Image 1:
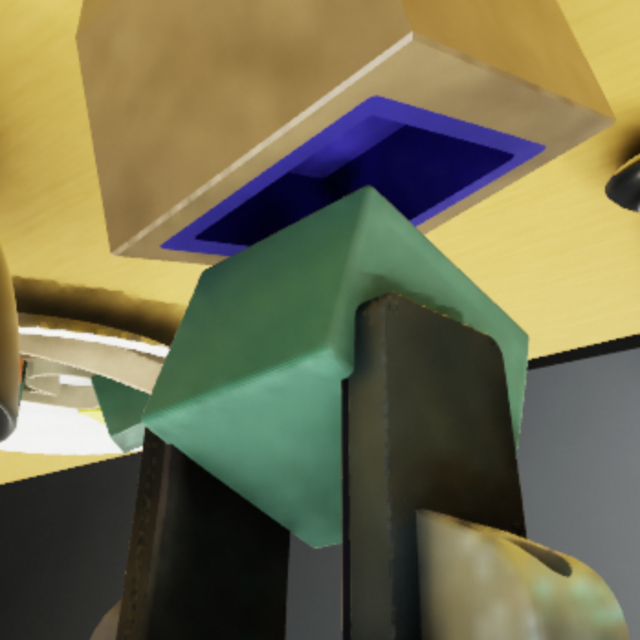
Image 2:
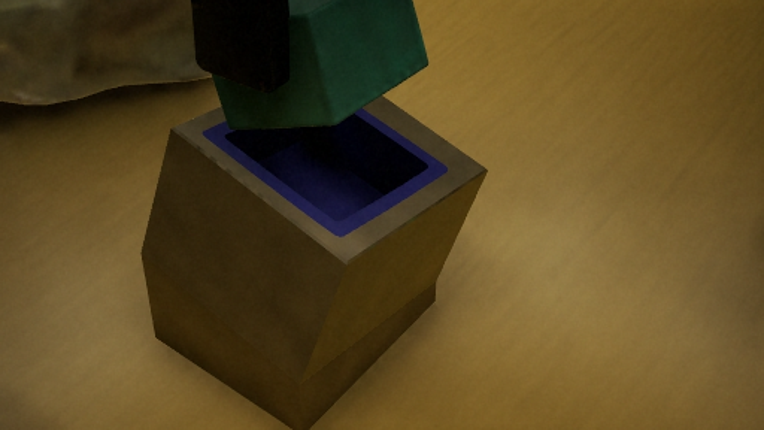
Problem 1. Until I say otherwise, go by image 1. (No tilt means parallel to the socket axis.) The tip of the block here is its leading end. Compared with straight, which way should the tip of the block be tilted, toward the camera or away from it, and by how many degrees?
Toward the camera, 26°
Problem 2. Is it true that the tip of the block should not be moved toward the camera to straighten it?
No
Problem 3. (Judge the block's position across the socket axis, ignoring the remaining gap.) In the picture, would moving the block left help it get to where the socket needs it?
No
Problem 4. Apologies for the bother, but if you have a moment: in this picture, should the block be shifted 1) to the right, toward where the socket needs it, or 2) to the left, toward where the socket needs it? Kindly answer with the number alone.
1
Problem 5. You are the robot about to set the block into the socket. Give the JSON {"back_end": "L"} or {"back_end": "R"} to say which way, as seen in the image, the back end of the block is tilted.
{"back_end": "L"}
